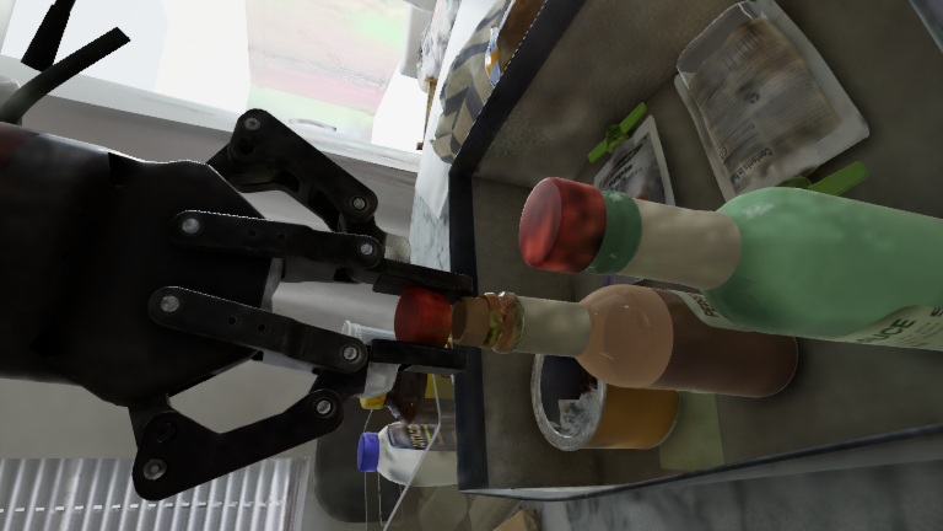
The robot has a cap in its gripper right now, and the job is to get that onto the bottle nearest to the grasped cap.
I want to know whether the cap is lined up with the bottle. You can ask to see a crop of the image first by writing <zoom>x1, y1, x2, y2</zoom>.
<zoom>370, 280, 500, 410</zoom>
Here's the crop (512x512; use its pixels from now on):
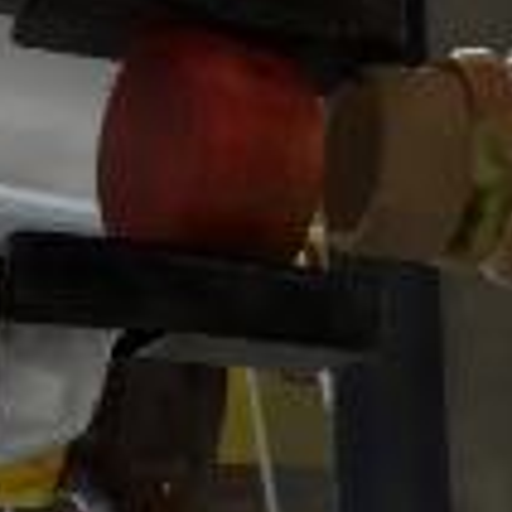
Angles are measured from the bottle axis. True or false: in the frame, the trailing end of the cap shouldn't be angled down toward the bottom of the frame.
False
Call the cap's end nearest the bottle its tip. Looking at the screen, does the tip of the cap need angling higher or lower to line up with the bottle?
Higher
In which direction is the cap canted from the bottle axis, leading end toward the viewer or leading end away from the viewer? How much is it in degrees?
Away, 13 degrees
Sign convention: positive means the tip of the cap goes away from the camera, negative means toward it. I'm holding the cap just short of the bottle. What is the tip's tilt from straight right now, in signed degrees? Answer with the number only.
13
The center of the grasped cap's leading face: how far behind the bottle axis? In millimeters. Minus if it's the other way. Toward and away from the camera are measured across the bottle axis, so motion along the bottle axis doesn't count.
0
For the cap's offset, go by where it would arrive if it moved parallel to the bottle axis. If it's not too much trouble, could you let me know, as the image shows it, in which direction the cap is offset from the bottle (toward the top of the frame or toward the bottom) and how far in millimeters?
Toward the bottom of the frame, 3 mm
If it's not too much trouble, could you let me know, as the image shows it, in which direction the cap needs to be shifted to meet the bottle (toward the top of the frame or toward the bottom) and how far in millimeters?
Toward the top of the frame, 3 mm
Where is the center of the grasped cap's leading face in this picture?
x=260, y=172
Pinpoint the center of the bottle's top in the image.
x=350, y=156
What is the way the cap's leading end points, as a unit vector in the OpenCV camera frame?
[0.81, 0.23, 0.54]
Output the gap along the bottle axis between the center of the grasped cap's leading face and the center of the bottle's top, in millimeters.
10 mm
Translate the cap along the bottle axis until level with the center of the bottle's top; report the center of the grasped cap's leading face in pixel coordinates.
x=348, y=180
